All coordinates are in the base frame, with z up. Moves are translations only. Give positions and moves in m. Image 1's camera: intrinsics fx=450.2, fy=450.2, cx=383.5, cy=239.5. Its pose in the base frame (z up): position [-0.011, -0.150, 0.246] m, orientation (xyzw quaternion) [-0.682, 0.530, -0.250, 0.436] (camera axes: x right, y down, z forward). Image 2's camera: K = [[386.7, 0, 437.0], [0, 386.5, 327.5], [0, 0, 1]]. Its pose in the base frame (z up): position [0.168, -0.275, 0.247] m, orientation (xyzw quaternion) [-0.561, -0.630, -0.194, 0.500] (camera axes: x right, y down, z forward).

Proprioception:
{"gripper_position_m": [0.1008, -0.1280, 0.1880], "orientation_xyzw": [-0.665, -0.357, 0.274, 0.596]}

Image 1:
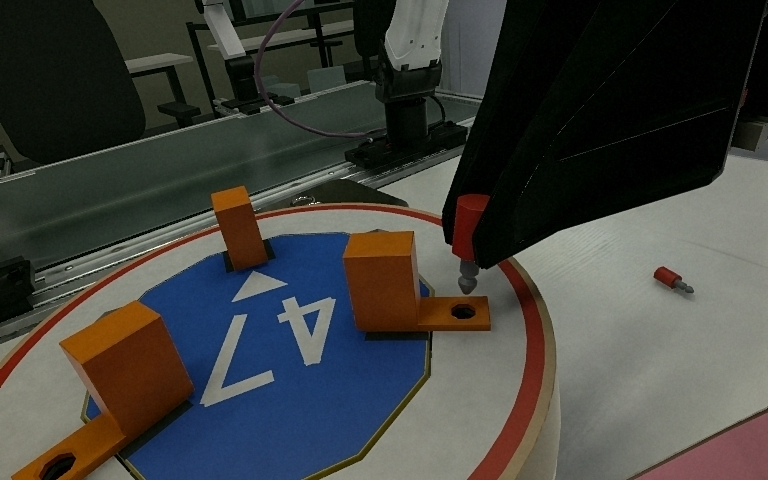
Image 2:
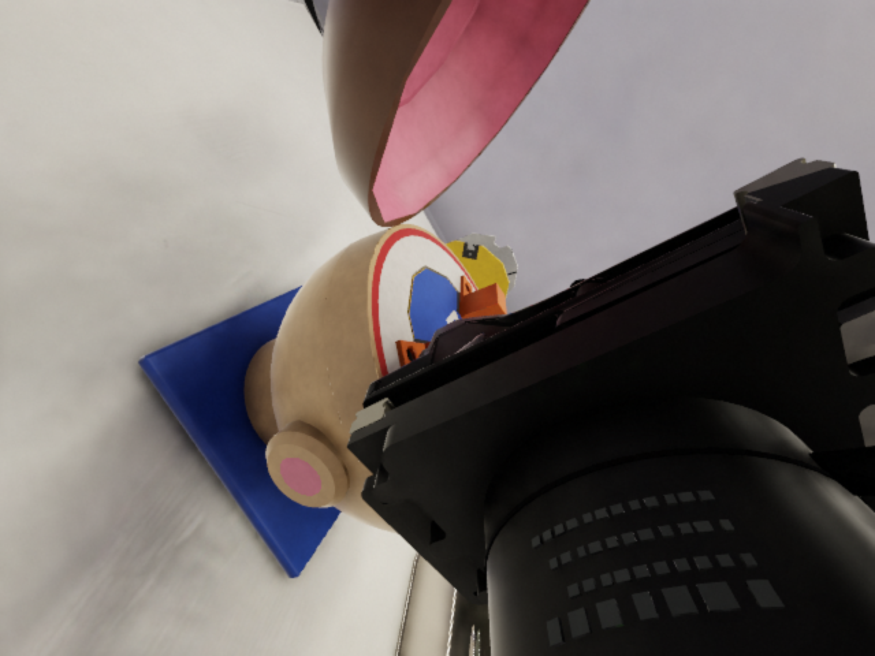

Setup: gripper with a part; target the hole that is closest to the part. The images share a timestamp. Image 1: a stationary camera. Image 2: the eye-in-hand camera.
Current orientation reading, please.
[-0.665, -0.357, 0.274, 0.596]
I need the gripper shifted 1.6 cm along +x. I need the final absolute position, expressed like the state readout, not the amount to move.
[0.1168, -0.1280, 0.1880]
